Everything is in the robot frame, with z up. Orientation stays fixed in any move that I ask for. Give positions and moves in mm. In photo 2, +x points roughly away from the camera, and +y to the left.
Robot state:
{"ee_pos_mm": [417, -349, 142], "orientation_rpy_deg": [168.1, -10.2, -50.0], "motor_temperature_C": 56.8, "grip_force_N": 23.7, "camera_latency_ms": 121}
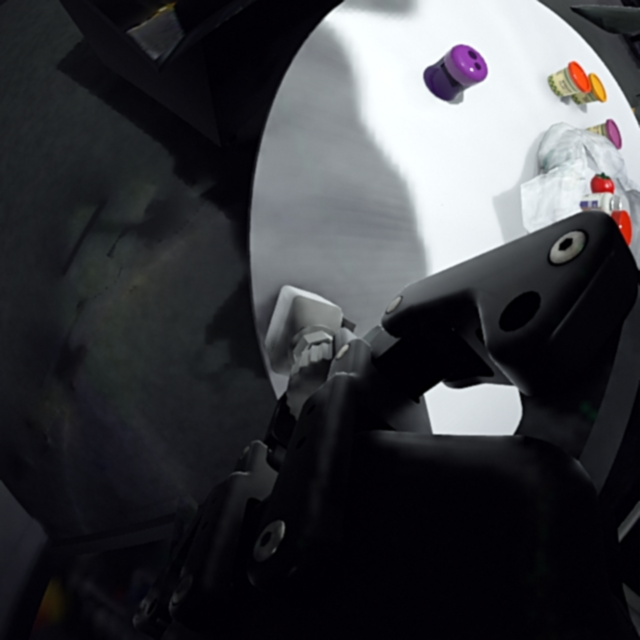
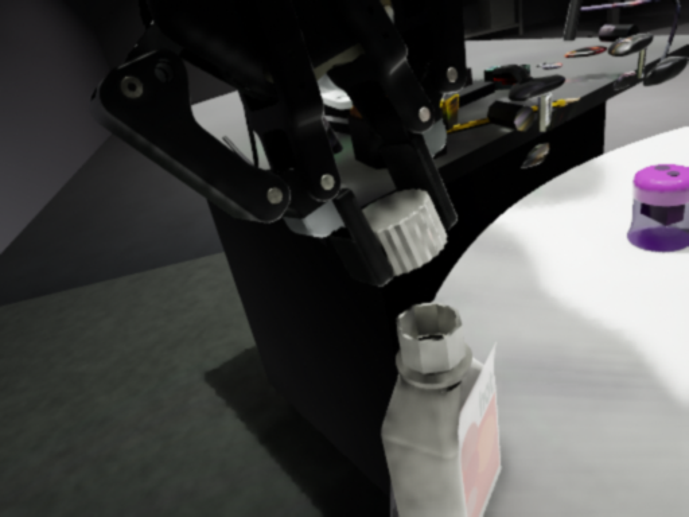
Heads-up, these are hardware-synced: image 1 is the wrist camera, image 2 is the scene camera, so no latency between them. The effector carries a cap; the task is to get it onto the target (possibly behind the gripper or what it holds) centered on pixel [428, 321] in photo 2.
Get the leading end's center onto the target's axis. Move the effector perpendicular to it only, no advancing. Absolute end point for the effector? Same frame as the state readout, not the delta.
[412, -354, 142]
